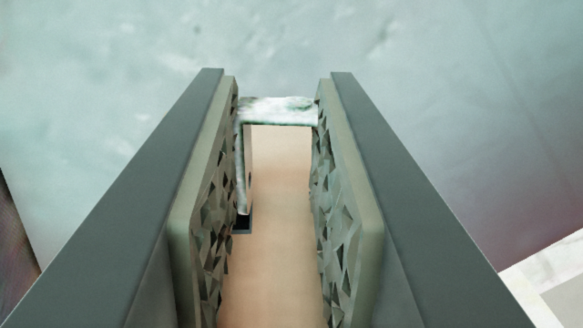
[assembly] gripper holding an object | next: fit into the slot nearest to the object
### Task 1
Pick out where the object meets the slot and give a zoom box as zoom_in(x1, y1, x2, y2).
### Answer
zoom_in(120, 100, 300, 280)
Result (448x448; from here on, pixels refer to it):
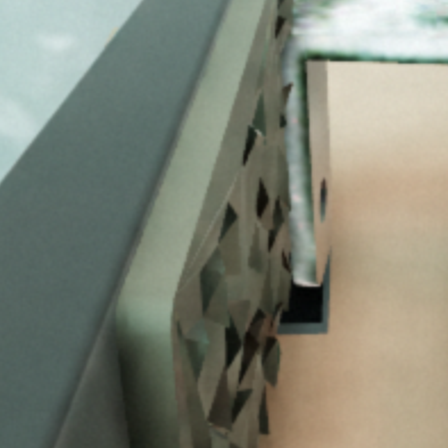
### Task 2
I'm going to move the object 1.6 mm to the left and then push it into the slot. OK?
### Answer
Not yet. Twist the object 7° anticlockwise, as seen from its rear end. Then make that move, and slide it straight in.
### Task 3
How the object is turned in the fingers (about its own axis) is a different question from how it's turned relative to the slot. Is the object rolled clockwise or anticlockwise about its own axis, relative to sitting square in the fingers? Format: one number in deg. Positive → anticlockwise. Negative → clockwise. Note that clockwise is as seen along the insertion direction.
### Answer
-5
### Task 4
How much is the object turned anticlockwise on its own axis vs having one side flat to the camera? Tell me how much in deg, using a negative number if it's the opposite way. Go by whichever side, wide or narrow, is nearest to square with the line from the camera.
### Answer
-10
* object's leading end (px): (314, 264)
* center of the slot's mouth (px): (296, 279)
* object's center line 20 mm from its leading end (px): (303, 38)
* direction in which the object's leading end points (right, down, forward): [-0.01, 0.88, 0.48]
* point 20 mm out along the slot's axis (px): (282, 58)
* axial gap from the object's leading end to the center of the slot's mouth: 1.4 mm
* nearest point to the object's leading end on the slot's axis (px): (295, 266)
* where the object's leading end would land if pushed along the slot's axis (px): (315, 277)
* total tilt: 0°
